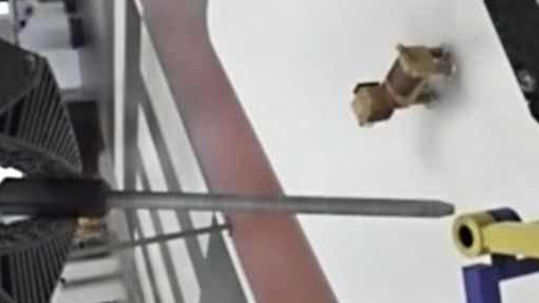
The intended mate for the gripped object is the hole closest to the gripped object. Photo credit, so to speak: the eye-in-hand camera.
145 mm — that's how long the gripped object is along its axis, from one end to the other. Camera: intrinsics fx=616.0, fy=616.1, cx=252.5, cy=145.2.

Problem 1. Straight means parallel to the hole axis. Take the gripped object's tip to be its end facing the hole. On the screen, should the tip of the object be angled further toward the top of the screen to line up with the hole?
Yes

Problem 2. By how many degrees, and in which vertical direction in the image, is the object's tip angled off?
13° down

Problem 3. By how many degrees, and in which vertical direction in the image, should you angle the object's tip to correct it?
13° up

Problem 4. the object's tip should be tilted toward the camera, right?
no

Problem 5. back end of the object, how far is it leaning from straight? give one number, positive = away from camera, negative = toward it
+20°

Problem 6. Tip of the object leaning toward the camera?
Yes

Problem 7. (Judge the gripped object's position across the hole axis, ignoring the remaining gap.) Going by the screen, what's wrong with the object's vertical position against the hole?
It's high

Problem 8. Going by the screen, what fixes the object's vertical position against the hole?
Bring it lower

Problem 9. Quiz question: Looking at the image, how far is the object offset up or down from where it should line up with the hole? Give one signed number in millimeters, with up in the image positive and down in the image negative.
+8.9 mm
